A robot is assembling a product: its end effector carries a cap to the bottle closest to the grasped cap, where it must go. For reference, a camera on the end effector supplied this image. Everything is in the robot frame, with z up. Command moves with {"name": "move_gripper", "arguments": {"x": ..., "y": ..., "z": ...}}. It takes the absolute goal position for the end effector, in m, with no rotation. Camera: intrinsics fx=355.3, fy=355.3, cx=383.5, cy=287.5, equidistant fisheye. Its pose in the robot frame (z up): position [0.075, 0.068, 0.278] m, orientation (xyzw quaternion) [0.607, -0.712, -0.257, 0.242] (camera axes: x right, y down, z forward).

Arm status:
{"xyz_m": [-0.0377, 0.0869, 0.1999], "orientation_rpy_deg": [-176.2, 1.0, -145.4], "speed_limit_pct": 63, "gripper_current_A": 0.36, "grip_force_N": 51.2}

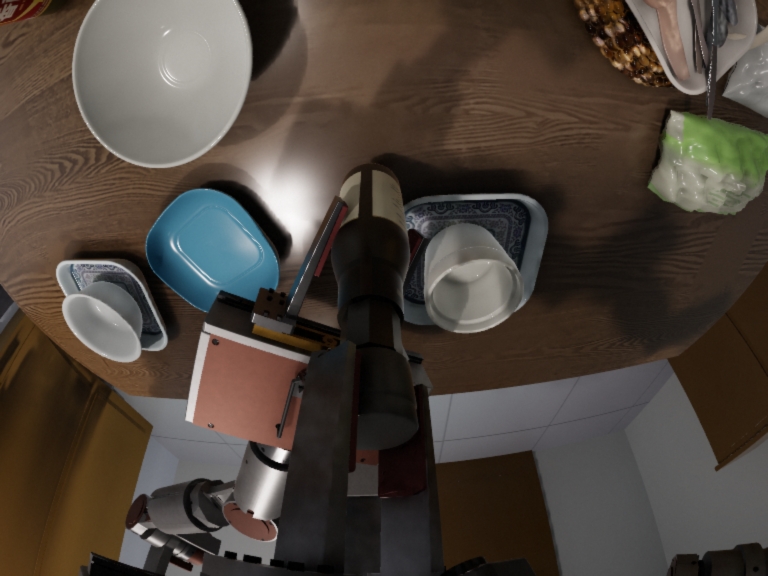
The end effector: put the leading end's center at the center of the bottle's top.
{"name": "move_gripper", "arguments": {"x": -0.0380, "y": 0.0868, "z": 0.1946}}
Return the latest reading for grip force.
51.2 N
